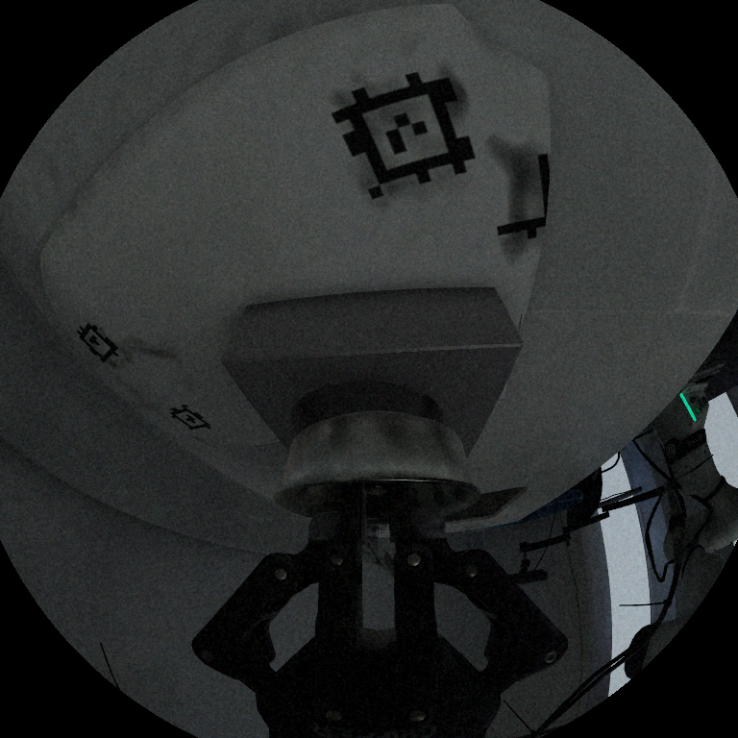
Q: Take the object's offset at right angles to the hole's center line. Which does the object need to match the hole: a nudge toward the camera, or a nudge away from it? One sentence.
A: It needs a nudge away from the camera.

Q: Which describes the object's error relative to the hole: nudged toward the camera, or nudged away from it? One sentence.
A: It's nudged toward the camera.

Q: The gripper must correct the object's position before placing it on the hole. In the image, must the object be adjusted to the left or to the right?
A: To the left
